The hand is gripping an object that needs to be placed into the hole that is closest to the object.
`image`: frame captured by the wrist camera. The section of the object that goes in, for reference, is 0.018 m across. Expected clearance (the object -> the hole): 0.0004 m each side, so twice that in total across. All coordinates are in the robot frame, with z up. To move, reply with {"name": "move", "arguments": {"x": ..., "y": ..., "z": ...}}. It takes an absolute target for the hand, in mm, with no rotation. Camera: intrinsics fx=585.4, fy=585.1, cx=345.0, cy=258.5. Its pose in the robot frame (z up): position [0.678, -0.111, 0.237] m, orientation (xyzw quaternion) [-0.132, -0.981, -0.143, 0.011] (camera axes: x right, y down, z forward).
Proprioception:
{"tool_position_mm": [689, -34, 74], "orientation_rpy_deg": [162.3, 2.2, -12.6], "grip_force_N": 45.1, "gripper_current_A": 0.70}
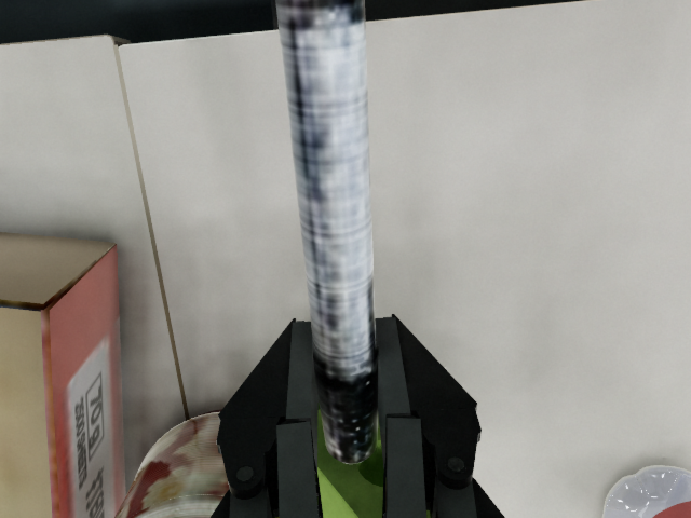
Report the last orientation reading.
[162.3, 2.2, -12.6]
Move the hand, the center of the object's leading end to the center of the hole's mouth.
{"name": "move", "arguments": {"x": 681, "y": -22, "z": 70}}
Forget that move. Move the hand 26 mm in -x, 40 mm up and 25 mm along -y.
{"name": "move", "arguments": {"x": 663, "y": -59, "z": 114}}
